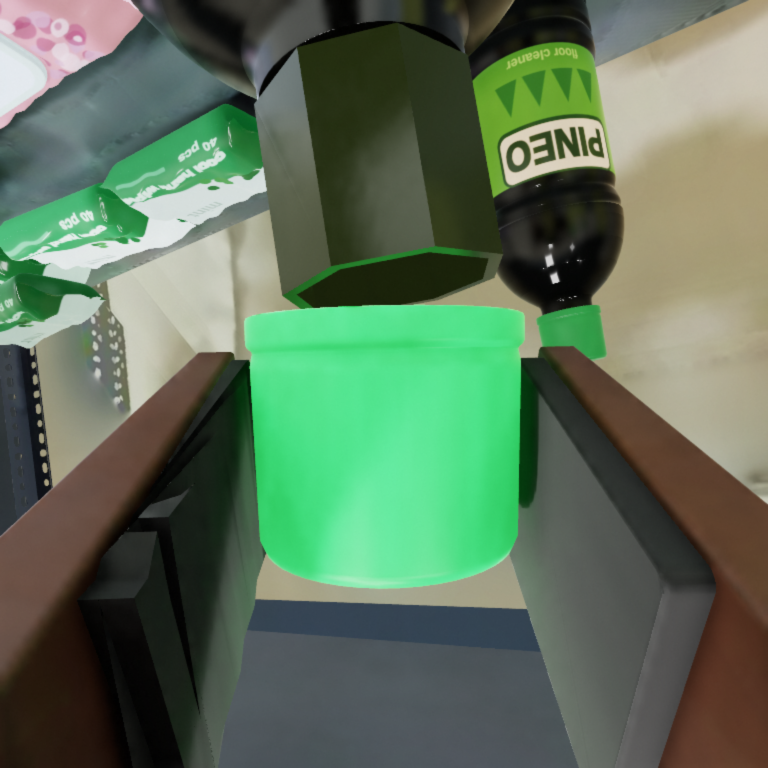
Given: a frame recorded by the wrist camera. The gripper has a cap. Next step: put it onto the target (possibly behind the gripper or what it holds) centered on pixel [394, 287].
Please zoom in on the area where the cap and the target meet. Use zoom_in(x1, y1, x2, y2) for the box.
zoom_in(140, 220, 570, 650)
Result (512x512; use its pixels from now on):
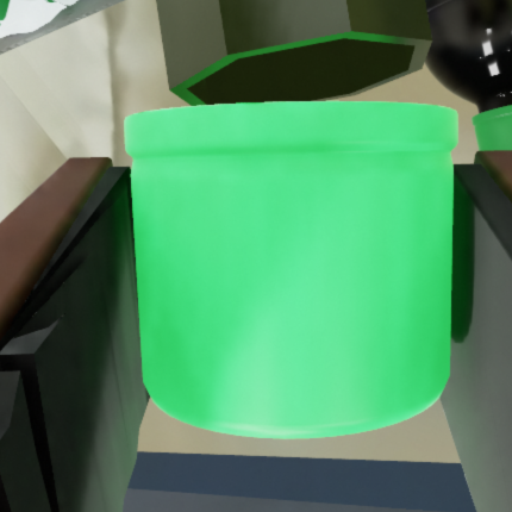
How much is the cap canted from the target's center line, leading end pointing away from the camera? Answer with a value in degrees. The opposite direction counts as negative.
-6
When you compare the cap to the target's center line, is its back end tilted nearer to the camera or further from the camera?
Further
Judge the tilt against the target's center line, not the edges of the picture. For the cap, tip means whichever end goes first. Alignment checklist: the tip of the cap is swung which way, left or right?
right
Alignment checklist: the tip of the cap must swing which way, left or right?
left
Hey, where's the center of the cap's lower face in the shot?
(290, 116)
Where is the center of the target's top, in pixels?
(303, 80)
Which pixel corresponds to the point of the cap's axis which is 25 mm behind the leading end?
(296, 378)
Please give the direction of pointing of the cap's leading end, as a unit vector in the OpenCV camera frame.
[-0.02, -1.00, -0.05]
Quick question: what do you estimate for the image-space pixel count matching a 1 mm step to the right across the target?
10.6
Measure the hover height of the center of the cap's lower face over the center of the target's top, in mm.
3.2 mm
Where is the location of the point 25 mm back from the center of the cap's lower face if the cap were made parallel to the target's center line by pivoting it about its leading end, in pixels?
(334, 384)
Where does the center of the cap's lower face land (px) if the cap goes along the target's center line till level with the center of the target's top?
(285, 82)
